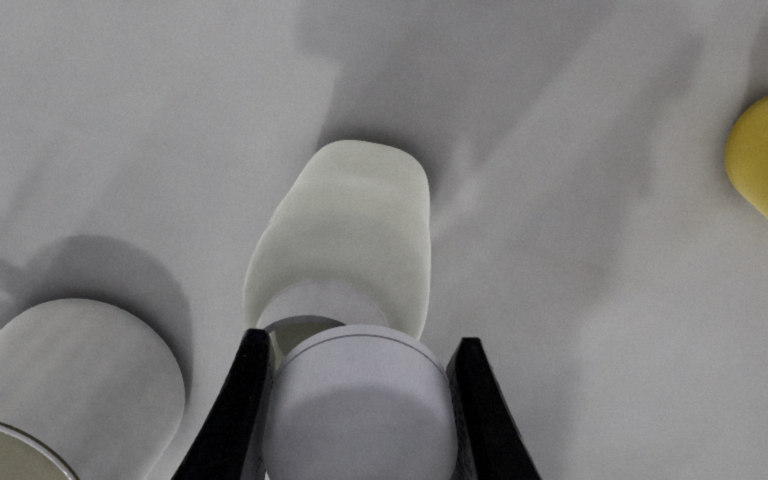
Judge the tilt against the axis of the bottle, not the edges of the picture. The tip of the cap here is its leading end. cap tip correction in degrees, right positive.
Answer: 5.9

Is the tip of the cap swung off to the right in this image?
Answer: No.

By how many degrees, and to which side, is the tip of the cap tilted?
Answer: 5.9° to the left

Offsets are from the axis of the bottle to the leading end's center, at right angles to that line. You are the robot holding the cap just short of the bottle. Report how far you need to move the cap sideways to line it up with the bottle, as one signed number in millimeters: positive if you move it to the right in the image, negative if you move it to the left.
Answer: -11 mm

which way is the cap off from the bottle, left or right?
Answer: right

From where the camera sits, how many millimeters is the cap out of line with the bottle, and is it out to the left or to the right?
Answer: 11 mm, to the right

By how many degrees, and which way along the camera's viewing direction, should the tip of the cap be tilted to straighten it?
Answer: 4.7° away from the camera

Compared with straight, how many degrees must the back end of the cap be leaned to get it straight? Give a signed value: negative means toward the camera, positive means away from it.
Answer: -4.7°
